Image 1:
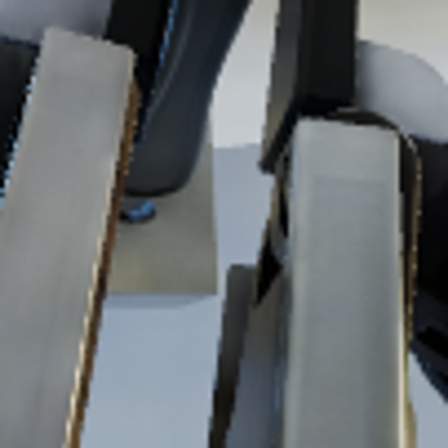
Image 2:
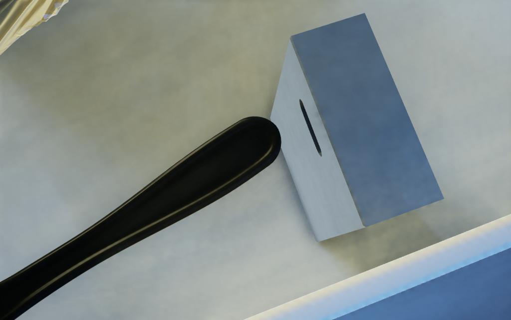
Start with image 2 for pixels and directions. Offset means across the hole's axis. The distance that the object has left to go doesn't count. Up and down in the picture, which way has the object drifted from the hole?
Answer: Up

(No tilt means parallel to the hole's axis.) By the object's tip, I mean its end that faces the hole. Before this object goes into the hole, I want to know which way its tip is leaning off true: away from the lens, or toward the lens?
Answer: Toward the lens

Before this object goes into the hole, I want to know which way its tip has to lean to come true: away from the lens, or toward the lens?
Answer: Away from the lens

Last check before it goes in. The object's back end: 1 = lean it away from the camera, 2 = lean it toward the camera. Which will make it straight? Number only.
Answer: 2

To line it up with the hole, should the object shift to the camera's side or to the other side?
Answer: the camera's side

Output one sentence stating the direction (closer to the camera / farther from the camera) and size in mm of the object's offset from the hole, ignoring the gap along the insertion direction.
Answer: The object is 2.6 mm farther from the camera.

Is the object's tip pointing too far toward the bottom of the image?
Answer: No

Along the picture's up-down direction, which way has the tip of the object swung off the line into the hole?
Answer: Upward
